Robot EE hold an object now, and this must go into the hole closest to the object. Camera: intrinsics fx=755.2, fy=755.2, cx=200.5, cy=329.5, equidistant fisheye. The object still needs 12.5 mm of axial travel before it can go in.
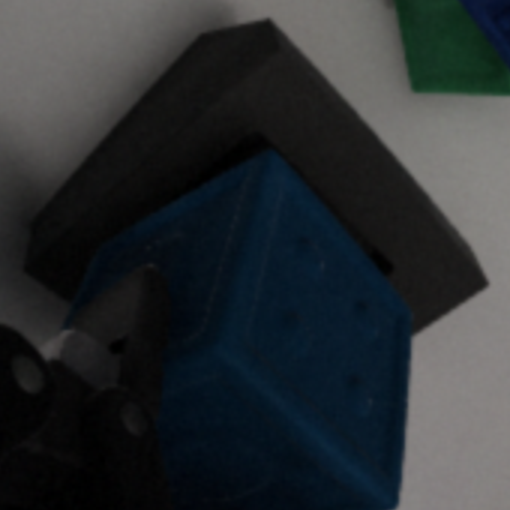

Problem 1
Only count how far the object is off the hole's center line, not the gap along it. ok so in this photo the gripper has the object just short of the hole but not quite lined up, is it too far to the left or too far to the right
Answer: too far to the right

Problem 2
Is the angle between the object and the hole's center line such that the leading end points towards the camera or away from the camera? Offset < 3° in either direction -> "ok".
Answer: towards

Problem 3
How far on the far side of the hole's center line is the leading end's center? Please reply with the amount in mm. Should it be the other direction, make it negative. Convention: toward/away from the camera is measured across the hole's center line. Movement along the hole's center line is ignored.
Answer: -7.0

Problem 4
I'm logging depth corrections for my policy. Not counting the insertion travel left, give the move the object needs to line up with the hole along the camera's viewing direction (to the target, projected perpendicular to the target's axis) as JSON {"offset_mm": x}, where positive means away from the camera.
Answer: {"offset_mm": 7.0}
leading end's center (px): (255, 275)
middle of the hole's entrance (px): (246, 267)
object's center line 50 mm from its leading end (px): (208, 455)
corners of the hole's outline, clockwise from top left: (88, 267), (256, 126), (396, 268), (237, 377)
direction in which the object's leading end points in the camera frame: [0.22, -0.74, 0.63]
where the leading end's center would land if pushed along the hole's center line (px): (250, 244)
